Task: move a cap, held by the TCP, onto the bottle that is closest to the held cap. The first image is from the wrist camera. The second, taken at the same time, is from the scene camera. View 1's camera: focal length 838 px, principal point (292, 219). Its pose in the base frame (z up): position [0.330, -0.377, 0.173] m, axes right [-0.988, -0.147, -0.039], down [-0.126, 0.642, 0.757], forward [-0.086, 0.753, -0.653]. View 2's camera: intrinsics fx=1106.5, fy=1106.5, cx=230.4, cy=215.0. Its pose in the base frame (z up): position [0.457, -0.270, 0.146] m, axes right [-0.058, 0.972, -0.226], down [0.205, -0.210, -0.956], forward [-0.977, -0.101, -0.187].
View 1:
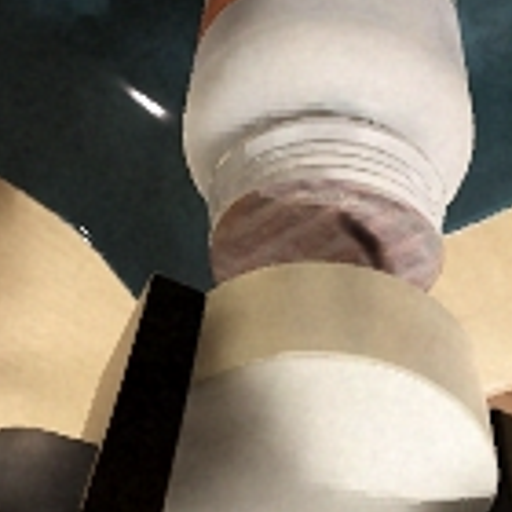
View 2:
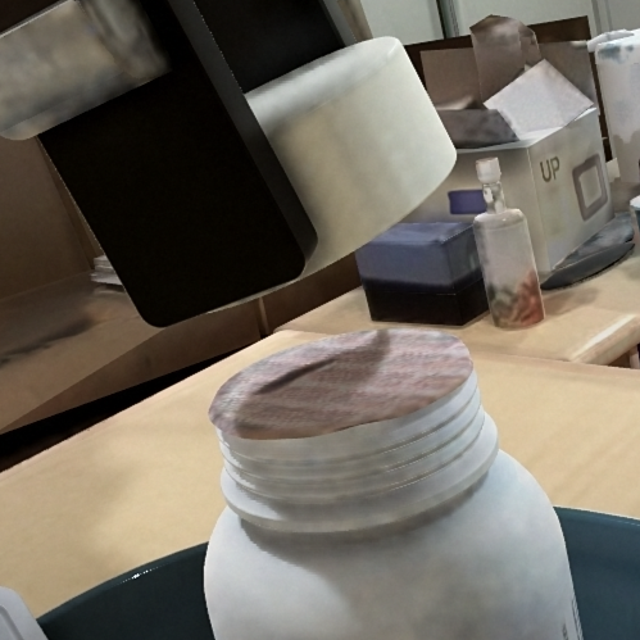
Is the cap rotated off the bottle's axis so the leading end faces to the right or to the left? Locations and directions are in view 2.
Right
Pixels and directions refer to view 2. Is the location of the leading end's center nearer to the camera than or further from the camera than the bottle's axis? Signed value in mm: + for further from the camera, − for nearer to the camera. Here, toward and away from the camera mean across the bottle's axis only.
-0.1
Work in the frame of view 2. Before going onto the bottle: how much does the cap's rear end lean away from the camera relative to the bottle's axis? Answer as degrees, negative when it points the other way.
-2.3
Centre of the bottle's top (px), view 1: (322, 265)
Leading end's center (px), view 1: (319, 388)
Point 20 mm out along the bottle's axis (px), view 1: (319, 379)
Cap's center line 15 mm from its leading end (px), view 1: (316, 476)
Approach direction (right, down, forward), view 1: [0.04, -0.76, 0.65]
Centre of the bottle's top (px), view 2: (340, 376)
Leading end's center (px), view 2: (304, 226)
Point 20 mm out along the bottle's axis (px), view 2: (309, 236)
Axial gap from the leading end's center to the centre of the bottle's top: 21.6 mm
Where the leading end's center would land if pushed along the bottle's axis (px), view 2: (338, 377)
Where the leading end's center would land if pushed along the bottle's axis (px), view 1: (321, 264)
